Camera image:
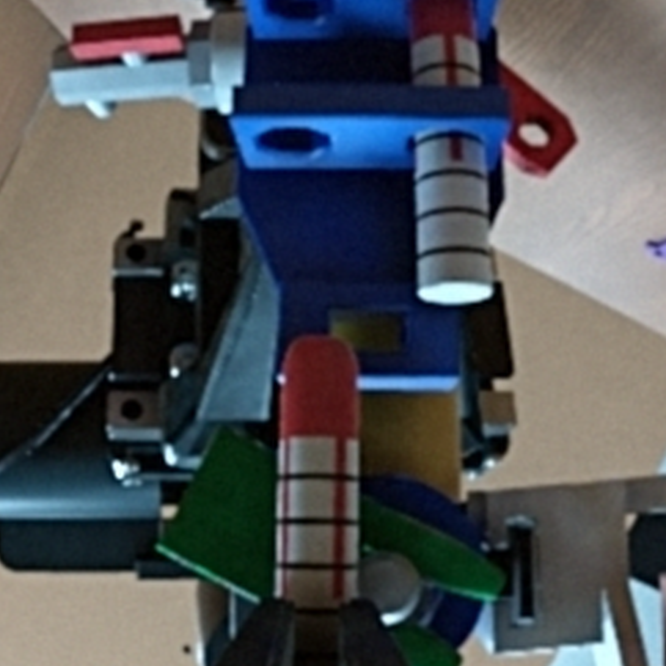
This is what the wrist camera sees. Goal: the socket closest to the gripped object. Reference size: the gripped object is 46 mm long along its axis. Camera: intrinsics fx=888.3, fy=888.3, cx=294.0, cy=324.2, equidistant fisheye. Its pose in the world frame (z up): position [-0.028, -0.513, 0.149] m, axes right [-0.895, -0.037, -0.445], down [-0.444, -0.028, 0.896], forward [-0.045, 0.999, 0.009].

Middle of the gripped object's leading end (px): x=320, y=341
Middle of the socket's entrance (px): x=294, y=142
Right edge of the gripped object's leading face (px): x=353, y=342
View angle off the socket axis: 68 degrees
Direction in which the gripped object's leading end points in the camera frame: [0.02, -0.97, 0.26]
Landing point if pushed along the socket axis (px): x=323, y=129

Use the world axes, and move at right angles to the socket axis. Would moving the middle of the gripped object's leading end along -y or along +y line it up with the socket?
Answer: +y

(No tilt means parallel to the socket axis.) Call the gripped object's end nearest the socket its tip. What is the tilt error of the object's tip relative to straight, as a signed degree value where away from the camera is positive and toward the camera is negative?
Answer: +4°

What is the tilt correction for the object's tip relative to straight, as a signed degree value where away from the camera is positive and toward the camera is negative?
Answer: -4°

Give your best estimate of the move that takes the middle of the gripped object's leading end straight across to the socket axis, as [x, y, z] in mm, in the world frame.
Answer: [2.7, 4.5, 2.3]

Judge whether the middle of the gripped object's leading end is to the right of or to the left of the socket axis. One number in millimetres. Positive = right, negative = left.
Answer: +3.7

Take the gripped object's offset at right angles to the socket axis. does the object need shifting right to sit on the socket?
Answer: no

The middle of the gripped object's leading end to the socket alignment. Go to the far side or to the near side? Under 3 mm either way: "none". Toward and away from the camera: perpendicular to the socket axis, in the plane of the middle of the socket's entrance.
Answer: Far side

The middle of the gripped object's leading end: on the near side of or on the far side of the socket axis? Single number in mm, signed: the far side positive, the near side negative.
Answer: -4.5

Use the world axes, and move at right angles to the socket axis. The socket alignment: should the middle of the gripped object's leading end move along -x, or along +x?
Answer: +x

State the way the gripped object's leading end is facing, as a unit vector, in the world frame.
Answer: [0.40, 0.28, -0.87]

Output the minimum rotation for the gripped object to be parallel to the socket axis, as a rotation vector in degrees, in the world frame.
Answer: [-4, 0, -2]
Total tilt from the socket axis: 4 degrees
